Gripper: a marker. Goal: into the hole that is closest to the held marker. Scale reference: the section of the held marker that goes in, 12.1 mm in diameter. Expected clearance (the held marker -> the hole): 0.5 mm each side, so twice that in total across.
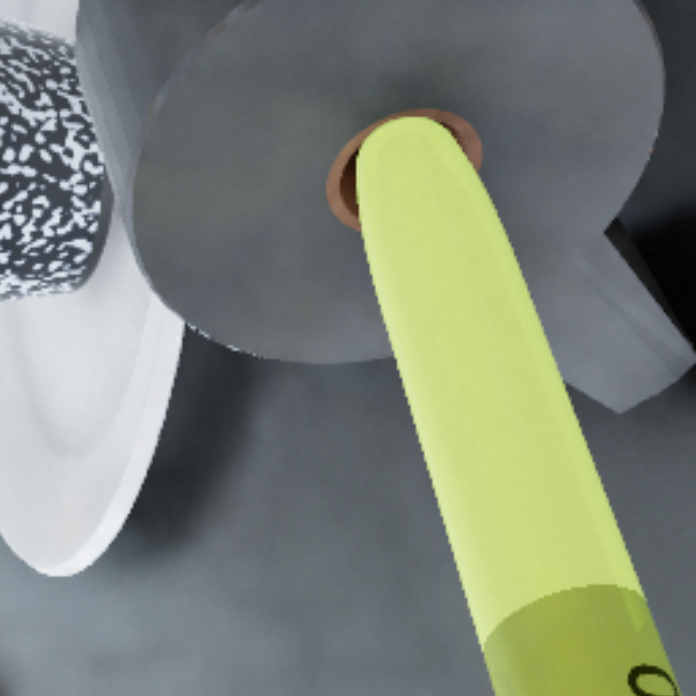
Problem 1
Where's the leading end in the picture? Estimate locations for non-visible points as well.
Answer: [403, 149]
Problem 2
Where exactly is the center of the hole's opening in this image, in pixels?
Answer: [405, 173]
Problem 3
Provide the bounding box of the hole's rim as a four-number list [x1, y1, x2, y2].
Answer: [339, 119, 469, 224]
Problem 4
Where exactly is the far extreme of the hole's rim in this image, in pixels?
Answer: [425, 215]
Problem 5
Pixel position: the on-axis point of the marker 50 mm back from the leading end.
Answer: [561, 619]
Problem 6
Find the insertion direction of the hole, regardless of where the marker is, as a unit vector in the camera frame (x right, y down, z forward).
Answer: [-0.31, -0.75, 0.58]
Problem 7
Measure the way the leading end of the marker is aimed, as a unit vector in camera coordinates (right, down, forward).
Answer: [-0.23, -0.79, 0.57]
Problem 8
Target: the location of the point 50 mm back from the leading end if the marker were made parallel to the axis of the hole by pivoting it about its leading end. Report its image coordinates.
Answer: [615, 597]
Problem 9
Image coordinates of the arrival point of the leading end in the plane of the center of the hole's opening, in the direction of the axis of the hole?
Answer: [387, 115]
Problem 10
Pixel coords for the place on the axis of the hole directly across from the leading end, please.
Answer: [420, 207]
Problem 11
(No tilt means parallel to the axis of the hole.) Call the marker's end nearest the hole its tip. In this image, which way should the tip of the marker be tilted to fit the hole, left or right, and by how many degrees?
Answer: Left, 5 degrees
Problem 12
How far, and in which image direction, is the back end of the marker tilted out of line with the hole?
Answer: 5° to the left
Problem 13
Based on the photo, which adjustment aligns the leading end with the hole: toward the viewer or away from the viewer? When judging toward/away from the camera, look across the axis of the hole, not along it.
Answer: Away
